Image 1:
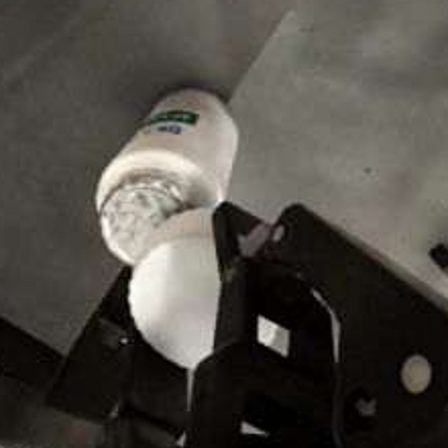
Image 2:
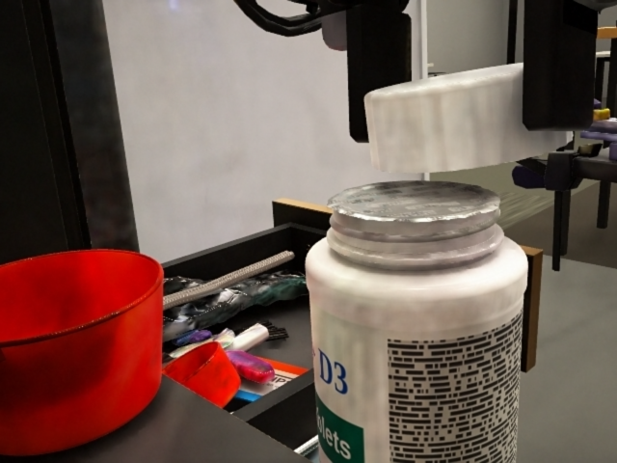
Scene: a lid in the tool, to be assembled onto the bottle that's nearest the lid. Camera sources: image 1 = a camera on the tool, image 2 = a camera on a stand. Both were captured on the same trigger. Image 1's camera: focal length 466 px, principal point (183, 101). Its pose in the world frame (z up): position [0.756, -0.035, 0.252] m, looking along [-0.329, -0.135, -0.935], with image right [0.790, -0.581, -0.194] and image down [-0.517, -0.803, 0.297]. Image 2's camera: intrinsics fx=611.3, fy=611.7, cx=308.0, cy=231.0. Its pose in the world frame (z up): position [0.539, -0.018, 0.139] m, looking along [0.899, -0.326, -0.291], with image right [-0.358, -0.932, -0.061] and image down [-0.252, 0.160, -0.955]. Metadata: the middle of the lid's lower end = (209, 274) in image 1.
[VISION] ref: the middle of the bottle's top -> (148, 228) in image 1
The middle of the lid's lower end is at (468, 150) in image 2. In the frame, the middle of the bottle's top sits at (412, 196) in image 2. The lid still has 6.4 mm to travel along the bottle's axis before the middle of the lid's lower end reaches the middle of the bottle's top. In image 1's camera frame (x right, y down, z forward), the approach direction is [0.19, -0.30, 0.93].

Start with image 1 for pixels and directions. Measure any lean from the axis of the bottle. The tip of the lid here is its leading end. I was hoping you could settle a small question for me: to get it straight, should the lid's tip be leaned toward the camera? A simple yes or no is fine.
Yes

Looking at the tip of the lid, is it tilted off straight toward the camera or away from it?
Away

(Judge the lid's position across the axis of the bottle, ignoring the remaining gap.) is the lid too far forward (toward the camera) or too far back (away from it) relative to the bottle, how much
too far back, 5 mm

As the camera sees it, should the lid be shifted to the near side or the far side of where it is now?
the near side

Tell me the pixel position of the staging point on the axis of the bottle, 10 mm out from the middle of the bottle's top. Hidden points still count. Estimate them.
(141, 243)

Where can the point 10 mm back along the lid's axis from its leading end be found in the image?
(205, 290)

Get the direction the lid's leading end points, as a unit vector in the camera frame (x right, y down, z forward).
[0.19, -0.18, 0.97]

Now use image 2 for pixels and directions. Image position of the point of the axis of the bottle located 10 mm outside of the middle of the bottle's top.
(412, 154)

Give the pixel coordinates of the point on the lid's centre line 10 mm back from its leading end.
(464, 112)

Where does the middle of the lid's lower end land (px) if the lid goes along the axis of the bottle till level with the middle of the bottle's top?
(467, 174)

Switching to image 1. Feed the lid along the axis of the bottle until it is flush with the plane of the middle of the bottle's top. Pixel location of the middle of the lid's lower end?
(211, 263)

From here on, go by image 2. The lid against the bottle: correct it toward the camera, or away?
toward the camera

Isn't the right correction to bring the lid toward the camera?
Yes
